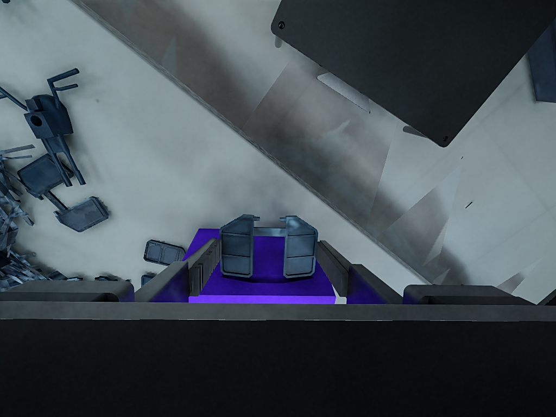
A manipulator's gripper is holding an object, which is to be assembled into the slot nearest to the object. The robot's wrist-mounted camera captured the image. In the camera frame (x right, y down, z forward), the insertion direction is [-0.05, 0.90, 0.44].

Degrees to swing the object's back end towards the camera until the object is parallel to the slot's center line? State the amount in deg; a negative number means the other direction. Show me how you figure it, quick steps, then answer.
Leading end at [267, 275]
30 mm back along its center line: [269, 234]
If it were straight, that would be at [269, 238]
The difference has a component of 4.5 px away from the camera
At about 0.86 px/mm, that's 4.5 / 0.86 = 5.2 mm
Its back end leans asin(5.2 / 30) = 10° that way, so its leading end points towards the camera
=> 10
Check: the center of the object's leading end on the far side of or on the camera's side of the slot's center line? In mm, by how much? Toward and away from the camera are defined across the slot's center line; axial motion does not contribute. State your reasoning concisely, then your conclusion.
Leading end at [267, 275], slot at [267, 278]
Gap along the axis ≈ 5.3 mm
Pushed straight in, it lands at [267, 281]
Its miss has a component of 2.6 px towards the camera
Scale that way ≈ 1.03 px/mm
Offset = 2.6 / 1.03 = 2.5 mm
=> Camera's side, 2.5 mm
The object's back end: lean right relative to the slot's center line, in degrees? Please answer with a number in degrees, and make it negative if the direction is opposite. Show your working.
Leading end at [267, 275]
30 mm back along its center line: [269, 234]
If it were straight, that would be at [269, 238]
The difference has a component of 0.3 px left
At about 1.57 px/mm, that's 0.3 / 1.57 = 0.2 mm
Its back end leans asin(0.2 / 30) = 0° that way
=> 0
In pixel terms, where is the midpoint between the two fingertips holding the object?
[268, 248]
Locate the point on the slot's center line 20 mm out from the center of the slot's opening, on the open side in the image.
[268, 255]
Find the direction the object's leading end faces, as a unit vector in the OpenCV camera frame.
[-0.04, 0.96, 0.27]
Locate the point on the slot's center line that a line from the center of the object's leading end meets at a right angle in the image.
[268, 272]
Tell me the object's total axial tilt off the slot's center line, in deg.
10°
